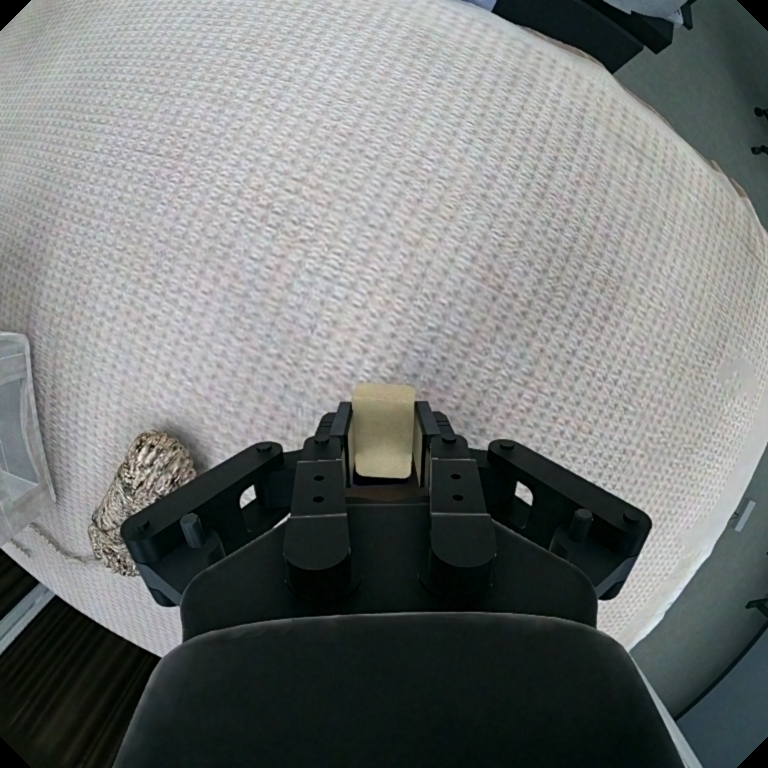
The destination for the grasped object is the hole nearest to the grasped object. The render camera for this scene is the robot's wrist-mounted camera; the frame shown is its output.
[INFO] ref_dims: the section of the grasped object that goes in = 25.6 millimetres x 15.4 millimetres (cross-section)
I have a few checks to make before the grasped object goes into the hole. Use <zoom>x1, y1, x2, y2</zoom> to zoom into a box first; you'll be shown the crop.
<zoom>330, 370, 480, 520</zoom>
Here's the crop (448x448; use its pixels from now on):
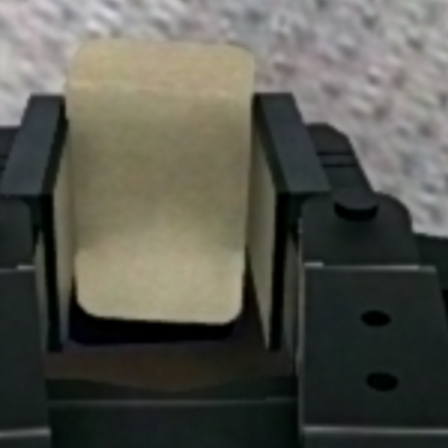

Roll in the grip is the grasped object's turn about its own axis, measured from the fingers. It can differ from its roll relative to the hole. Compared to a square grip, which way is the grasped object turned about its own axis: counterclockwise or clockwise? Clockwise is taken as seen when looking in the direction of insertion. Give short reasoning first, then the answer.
Across its leading end, its midline runs from (81, 286) to (241, 297)
Square in the fingers, that would run from (80, 292) to (241, 290)
So it's rolled about 7° clockwise
Answer: clockwise

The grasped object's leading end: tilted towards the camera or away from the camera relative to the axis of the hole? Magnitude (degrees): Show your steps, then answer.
If it were straight, the grasped object would be seen about 46° from end-on
It's seen about 48° from end-on
Its back end leans 48 - 46 = 2° away from the camera, so its leading end points towards the camera
Answer: 2° towards

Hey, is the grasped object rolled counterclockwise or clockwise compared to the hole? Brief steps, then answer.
Across its leading end, its midline runs from (81, 286) to (241, 297)
Matched to the hole, that would run from (80, 293) to (241, 289)
So it's rolled about 8° clockwise
Answer: clockwise

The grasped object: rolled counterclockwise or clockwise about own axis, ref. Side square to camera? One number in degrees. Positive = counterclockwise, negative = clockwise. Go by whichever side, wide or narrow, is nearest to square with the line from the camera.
-6

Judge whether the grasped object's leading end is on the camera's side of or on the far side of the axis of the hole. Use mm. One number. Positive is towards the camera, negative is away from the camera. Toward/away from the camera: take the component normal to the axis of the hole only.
-0.1

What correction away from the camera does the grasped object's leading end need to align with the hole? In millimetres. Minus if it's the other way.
-0.1
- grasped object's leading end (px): (161, 292)
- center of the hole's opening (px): (150, 303)
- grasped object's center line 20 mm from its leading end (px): (160, 191)
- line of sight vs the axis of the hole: 45°
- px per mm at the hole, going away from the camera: 4.4
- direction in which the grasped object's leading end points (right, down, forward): [0.00, 0.87, 0.49]
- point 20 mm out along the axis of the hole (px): (148, 207)
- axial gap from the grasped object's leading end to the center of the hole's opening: 2.4 mm
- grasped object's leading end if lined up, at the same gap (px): (150, 292)
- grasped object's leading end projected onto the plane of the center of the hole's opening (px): (161, 302)
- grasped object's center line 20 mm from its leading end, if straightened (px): (160, 193)
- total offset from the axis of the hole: 1.7 mm
